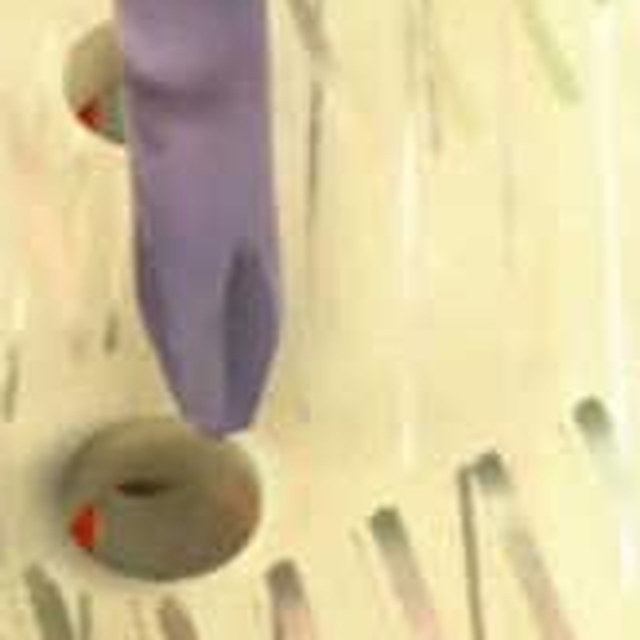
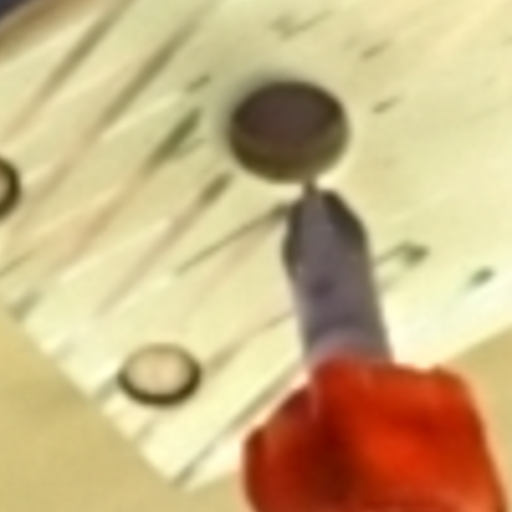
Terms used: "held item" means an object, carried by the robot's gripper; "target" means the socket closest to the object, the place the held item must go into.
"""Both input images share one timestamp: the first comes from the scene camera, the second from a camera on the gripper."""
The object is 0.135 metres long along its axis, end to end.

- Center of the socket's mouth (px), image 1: (162, 494)
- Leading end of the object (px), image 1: (219, 420)
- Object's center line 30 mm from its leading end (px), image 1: (197, 120)
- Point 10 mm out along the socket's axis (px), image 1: (167, 417)
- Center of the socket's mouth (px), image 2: (290, 134)
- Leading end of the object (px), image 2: (315, 197)
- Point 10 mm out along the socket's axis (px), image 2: (296, 180)
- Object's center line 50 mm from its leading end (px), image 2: (362, 431)
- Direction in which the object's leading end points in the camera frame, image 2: [-0.02, -0.64, 0.77]
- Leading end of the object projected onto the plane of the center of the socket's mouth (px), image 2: (309, 153)
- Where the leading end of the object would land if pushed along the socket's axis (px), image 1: (213, 493)
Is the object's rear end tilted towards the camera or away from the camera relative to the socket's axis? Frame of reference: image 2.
Towards
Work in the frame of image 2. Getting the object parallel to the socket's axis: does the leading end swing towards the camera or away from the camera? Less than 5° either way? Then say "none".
Towards
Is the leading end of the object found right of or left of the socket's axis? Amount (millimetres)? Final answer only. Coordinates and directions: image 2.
Right, 1.9 mm
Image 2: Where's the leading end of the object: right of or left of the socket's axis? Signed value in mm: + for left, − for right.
-1.9
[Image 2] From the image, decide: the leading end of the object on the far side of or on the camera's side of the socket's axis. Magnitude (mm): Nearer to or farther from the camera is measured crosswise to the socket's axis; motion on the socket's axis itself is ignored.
Far side, 3.2 mm
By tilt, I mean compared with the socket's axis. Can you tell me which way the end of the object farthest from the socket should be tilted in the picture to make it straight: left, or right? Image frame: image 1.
Right
